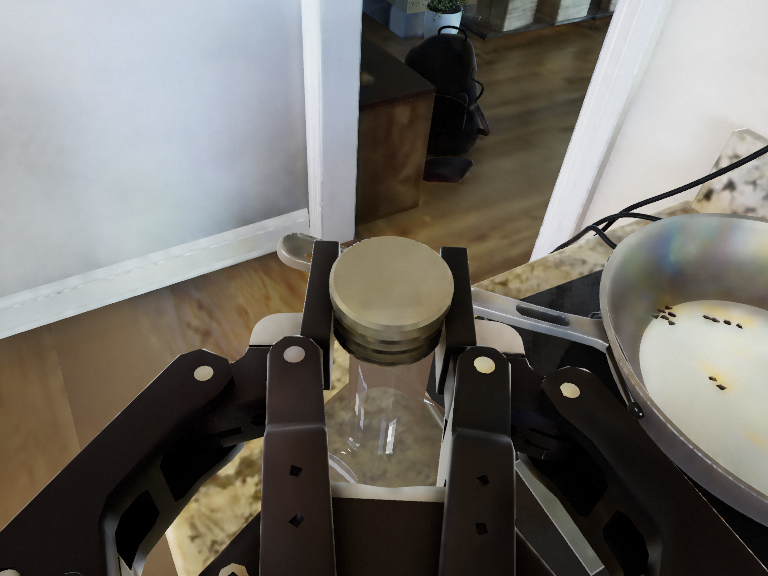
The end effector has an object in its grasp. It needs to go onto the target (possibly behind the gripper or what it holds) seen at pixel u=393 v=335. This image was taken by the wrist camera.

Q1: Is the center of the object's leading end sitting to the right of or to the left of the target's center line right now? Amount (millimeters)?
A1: left, 2.0 mm
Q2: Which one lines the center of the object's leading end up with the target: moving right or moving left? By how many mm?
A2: right, 2.0 mm
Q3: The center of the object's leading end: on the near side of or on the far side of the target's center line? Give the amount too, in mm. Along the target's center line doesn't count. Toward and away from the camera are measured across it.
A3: near side, 3.8 mm
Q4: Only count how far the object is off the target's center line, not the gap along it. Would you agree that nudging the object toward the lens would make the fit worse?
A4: Yes
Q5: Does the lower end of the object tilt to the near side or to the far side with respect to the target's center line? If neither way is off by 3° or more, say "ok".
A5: far side
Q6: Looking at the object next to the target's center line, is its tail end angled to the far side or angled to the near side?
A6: near side
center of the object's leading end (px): (388, 318)
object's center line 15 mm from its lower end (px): (391, 282)
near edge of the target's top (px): (389, 370)
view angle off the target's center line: 40°
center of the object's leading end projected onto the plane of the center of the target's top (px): (385, 345)
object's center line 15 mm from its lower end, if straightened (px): (392, 278)
